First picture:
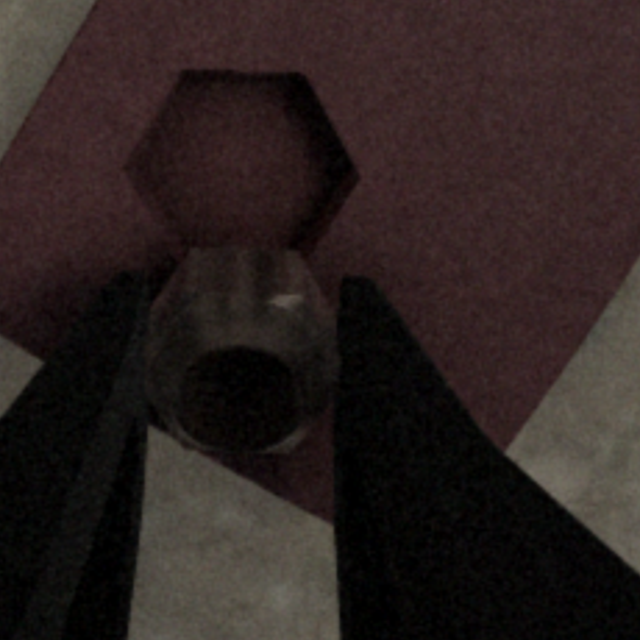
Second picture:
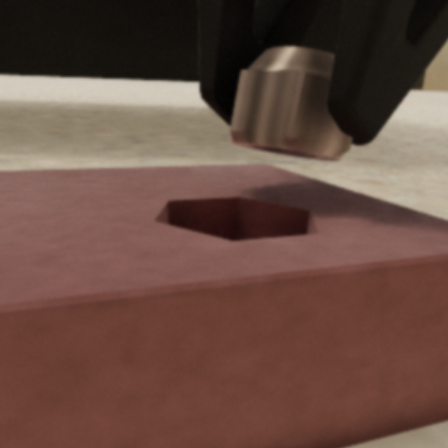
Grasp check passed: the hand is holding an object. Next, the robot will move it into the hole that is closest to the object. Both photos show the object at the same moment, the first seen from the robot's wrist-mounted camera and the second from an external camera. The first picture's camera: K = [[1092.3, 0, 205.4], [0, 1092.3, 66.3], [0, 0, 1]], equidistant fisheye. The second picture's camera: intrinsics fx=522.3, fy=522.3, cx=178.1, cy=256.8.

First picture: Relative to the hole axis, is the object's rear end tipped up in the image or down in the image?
Down
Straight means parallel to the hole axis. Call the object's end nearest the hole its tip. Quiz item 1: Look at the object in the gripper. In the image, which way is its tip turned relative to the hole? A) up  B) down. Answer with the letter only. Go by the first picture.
A
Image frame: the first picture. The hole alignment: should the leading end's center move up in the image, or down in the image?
Up
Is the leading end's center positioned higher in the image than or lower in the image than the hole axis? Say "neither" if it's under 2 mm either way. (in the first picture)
Lower
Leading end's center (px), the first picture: x=241, y=321
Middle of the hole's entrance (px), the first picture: x=241, y=173
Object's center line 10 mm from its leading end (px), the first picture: x=240, y=371
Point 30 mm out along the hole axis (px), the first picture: x=242, y=236
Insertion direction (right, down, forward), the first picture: [0.03, -0.09, 1.00]
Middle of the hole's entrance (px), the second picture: x=236, y=215
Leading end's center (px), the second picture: x=284, y=151
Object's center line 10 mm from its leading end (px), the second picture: x=297, y=91
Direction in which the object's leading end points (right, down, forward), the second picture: [-0.17, 0.97, 0.17]
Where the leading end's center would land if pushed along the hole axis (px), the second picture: x=280, y=200
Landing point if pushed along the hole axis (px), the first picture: x=241, y=298
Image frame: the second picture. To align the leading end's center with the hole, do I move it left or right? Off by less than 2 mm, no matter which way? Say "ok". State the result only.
Left
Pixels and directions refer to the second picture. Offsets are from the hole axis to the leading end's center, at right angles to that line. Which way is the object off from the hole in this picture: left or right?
right
